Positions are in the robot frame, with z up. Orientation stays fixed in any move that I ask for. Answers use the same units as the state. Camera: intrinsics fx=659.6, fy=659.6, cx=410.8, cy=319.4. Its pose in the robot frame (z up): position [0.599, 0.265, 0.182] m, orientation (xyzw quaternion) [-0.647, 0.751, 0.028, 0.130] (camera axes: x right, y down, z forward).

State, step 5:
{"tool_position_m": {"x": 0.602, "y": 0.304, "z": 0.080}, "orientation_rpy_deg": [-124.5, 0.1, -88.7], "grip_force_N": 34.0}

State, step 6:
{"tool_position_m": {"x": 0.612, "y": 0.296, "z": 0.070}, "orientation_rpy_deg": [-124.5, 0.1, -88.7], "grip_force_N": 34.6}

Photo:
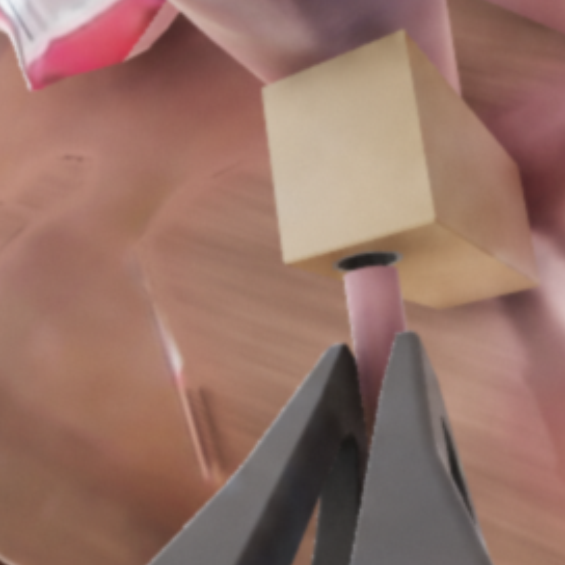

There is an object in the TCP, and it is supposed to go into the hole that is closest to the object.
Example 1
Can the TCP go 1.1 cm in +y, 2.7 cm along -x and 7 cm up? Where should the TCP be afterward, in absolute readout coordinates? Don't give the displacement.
{"x": 0.585, "y": 0.307, "z": 0.140}
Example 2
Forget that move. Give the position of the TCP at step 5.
{"x": 0.602, "y": 0.304, "z": 0.080}
